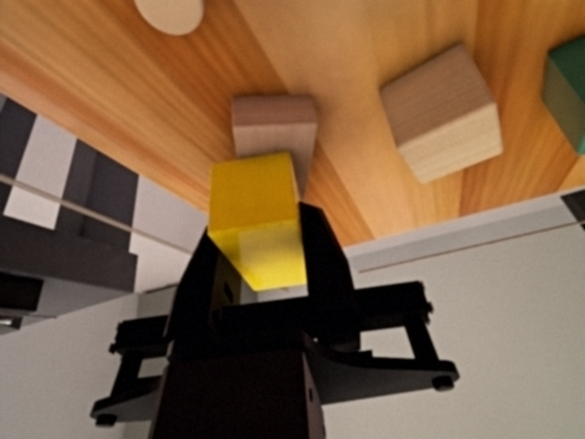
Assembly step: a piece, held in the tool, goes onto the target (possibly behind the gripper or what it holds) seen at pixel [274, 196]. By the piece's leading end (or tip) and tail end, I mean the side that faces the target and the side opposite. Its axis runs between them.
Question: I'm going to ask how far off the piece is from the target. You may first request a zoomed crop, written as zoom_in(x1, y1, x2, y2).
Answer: zoom_in(130, 40, 370, 280)
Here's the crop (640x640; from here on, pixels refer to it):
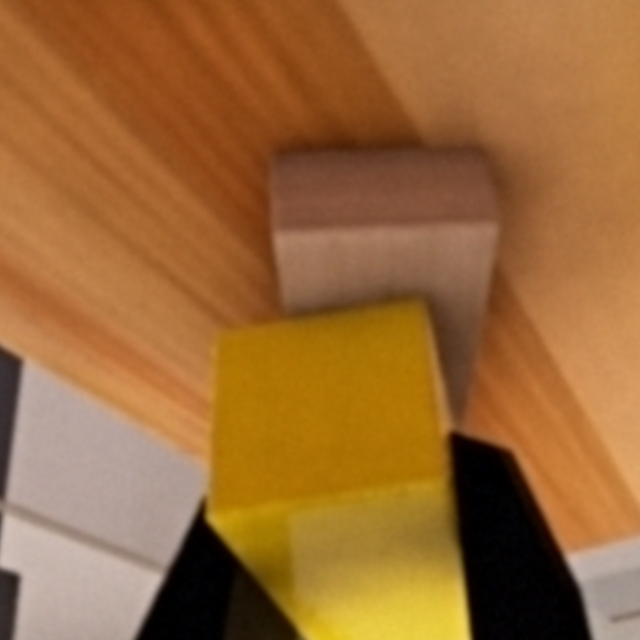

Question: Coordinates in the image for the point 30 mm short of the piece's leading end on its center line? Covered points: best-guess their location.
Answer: (375, 597)

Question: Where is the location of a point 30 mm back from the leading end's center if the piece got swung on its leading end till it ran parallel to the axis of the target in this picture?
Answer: (379, 601)

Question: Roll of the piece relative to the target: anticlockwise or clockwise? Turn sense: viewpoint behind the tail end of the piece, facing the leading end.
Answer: anticlockwise

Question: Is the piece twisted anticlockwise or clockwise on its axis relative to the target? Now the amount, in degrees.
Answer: anticlockwise, 11.2 degrees

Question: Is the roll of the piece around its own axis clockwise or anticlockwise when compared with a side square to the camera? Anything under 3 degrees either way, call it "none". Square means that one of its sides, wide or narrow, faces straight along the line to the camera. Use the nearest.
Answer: anticlockwise

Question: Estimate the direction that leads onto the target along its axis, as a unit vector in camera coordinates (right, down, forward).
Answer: [-0.11, -0.89, 0.44]

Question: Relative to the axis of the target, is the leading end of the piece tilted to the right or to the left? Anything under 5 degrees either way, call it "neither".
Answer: neither

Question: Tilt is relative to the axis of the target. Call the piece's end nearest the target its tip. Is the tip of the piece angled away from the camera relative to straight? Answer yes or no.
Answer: yes

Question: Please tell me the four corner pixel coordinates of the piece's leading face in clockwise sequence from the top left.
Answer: (212, 329), (423, 292), (470, 504), (324, 526)

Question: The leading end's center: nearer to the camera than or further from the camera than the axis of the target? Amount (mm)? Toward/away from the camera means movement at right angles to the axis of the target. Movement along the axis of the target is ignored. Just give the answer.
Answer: nearer, 0.5 mm

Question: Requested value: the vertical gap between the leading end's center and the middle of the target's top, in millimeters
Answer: 2.9 mm

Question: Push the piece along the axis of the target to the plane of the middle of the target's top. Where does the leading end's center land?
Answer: (363, 417)

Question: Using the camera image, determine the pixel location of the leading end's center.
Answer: (364, 432)

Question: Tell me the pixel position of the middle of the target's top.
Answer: (385, 417)
